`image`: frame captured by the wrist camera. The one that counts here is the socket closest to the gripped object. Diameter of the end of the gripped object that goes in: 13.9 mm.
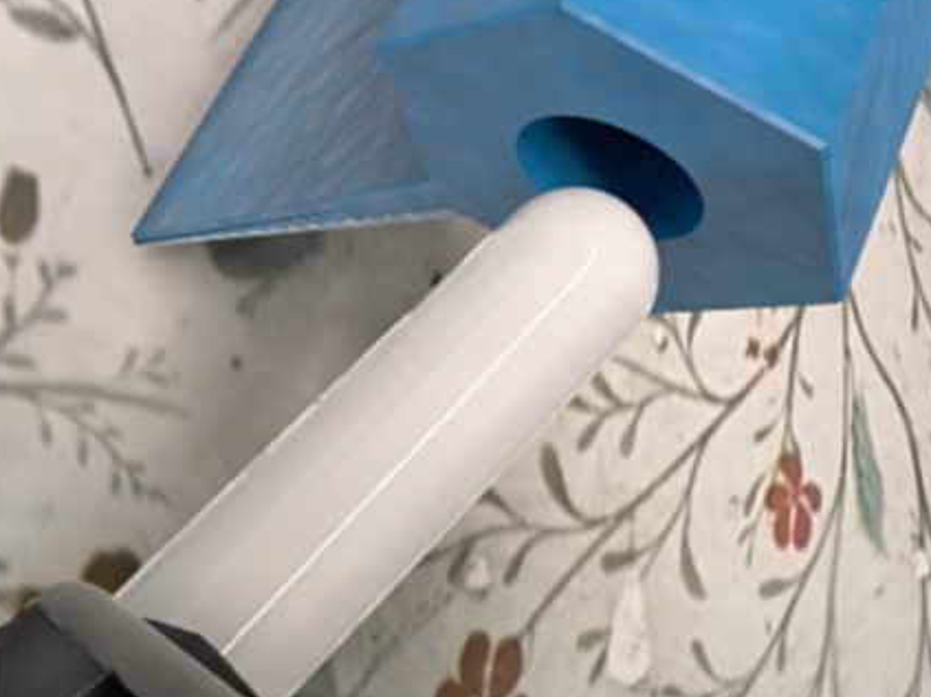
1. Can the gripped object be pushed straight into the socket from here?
Not yet. Swing the gripped object's tail end 19.3° right and 11.9° closer to the camera, pivoting on its leading end. Move the gripped object 2.9 mm left and 7.9 mm farther from the camera. Then push it straight in.

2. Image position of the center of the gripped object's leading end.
[632, 213]

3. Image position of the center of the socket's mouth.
[608, 179]

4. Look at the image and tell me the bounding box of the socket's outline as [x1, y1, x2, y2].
[515, 115, 704, 239]

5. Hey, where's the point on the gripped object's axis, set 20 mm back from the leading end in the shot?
[454, 392]

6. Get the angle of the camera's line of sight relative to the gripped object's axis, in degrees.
73.9

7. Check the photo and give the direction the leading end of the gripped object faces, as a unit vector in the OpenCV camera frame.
[0.70, -0.68, 0.22]

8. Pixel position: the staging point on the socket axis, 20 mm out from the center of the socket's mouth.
[515, 378]

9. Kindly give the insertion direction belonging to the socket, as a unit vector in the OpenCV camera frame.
[0.41, -0.79, 0.46]

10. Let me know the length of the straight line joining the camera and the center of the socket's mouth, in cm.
14.7 cm

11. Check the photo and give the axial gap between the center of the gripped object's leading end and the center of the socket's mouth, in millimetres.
6.4

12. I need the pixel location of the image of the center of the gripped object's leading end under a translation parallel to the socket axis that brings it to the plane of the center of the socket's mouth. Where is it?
[660, 150]

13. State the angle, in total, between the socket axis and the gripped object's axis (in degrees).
22.5
